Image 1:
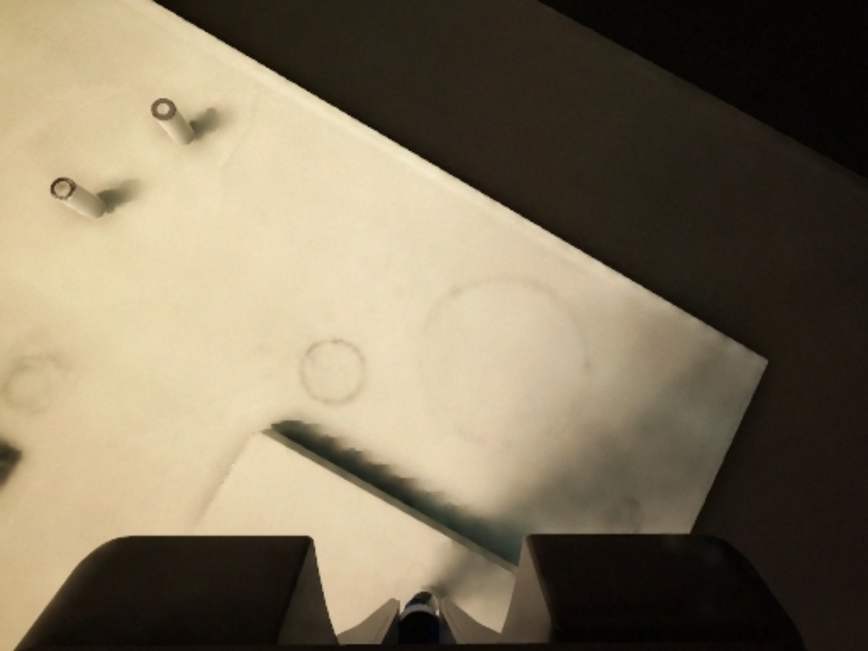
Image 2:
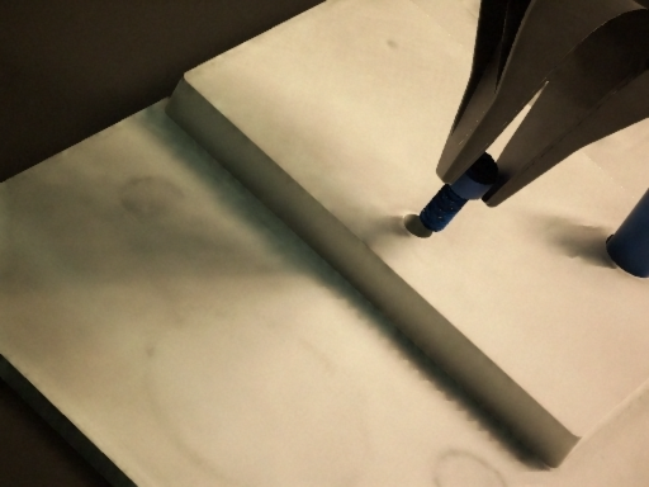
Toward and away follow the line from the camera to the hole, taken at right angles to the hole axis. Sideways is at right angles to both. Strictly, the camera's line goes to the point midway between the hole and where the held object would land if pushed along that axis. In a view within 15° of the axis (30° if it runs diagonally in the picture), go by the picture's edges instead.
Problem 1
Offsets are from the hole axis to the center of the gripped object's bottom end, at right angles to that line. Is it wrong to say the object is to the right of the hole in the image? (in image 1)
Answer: Yes
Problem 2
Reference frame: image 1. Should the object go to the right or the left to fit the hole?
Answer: It should go to the right.
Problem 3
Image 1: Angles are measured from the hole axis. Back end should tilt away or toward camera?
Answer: away
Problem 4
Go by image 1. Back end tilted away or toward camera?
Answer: toward
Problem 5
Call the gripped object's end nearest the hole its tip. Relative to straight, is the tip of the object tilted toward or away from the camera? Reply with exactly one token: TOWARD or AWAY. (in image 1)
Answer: AWAY
